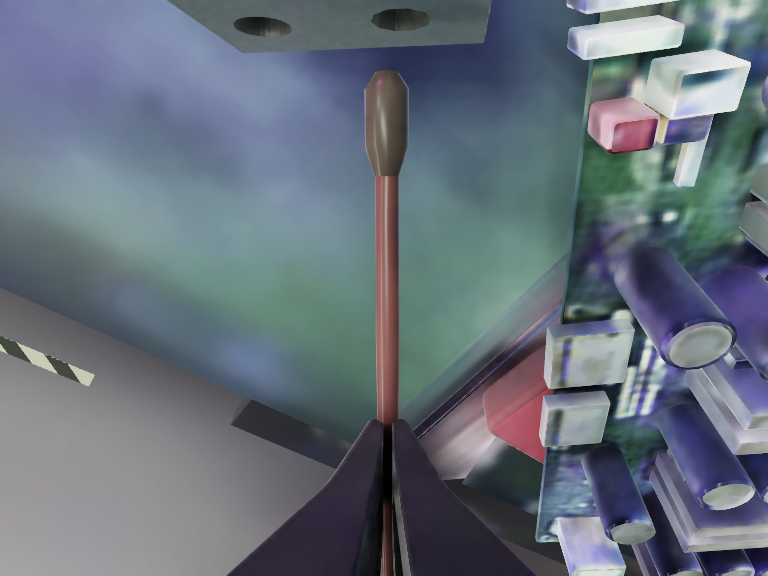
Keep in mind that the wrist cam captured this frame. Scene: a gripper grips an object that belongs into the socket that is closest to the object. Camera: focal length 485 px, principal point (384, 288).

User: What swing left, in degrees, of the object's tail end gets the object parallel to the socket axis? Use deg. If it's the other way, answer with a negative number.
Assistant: 0.4
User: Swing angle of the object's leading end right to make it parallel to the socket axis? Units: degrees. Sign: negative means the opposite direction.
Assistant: 0.4
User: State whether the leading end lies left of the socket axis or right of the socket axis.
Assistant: Left
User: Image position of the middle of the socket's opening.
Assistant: (401, 20)
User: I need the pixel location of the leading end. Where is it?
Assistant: (386, 73)
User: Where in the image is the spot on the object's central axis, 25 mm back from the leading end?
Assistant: (387, 201)
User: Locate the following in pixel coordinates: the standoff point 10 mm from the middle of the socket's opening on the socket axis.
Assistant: (400, 73)
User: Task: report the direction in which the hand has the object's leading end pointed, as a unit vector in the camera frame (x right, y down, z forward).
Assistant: [-0.01, -0.98, -0.17]
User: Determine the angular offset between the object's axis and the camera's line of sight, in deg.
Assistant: 76.1
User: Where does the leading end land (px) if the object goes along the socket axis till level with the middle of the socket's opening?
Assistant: (386, 16)
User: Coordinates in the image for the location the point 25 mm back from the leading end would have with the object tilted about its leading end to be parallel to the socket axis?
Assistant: (386, 201)
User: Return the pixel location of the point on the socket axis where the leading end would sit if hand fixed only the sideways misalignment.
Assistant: (400, 76)
